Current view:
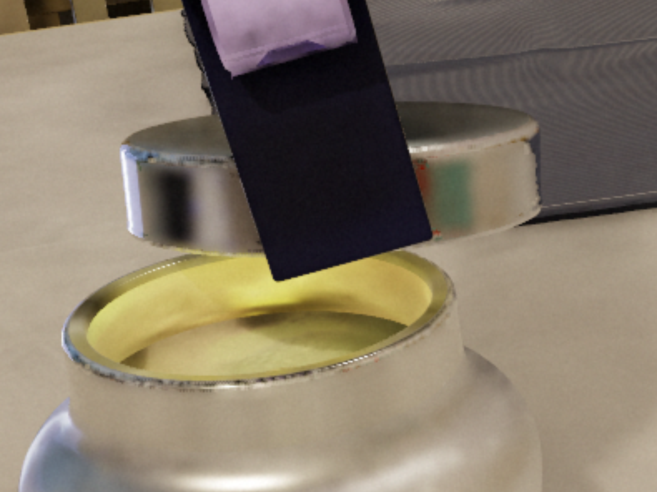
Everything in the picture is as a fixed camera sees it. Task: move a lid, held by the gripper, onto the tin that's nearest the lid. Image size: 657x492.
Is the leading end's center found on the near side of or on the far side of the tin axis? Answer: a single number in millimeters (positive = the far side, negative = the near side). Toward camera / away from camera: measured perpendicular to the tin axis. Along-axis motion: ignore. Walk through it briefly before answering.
Leading end at (336, 214), tin at (259, 302)
Gap along the axis ≈ 8.6 mm
Pushed straight on, it lands at (342, 266)
Its miss has a component of 26.0 px to the far side
Scale that way ≈ 2.25 px/mm
Offset = 26.0 / 2.25 = 11.6 mm
So: 11.6
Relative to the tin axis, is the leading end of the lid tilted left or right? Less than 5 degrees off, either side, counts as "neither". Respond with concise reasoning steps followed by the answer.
Leading end at (336, 214)
10 mm back along its center line: (332, 149)
If it were straight, that would be at (329, 150)
The difference has a component of 2.9 px right
At about 6.59 px/mm, that's 2.9 / 6.59 = 0.4 mm
Its top leans asin(0.4 / 10) = 2° that way, so its leading end points left
So: neither
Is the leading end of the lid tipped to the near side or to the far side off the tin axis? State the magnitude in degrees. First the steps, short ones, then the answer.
If it were straight, the lid would be seen about 72° from end-on
It's seen about 80° from end-on
Its top leans 80 - 72 = 8° to the far side, so its leading end points to the near side
So: 8 degrees to the near side
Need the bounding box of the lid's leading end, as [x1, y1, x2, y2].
[127, 179, 542, 258]
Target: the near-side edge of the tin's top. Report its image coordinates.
(263, 381)
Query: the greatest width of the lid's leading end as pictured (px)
415
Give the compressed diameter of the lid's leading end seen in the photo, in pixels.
75
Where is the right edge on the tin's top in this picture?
(456, 279)
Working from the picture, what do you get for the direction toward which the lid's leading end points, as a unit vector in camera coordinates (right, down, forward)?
[0.04, 0.94, 0.34]
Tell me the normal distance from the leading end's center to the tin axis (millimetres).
17.6
